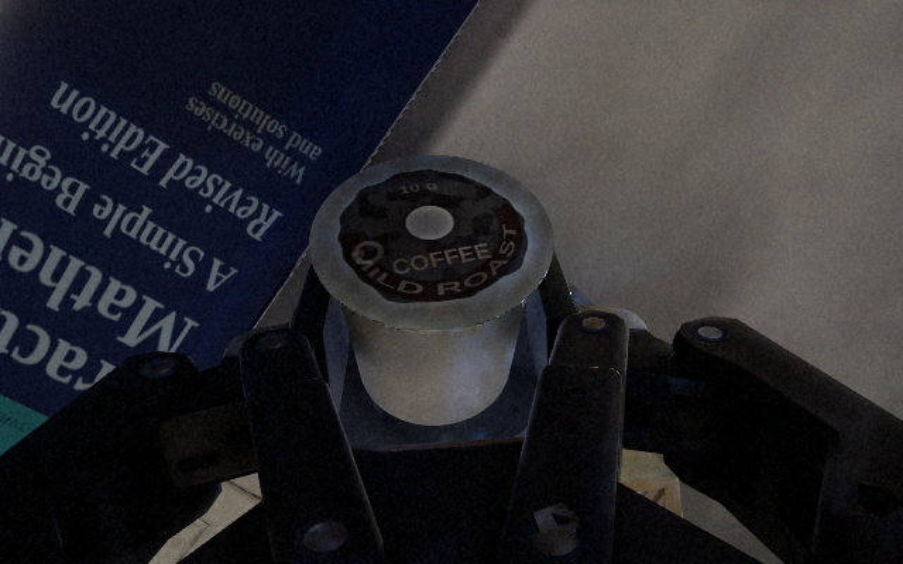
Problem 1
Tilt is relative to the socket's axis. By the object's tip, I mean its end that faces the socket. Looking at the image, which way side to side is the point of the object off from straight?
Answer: Left
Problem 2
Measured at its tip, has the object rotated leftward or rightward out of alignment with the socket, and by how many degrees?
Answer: Leftward, 4°
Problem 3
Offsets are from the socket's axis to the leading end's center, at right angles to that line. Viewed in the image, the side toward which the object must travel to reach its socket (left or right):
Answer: Right
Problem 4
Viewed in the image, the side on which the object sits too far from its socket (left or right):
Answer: Left
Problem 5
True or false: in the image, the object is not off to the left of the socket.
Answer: False
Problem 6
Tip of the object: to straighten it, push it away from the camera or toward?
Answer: Away
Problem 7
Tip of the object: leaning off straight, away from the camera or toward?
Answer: Toward
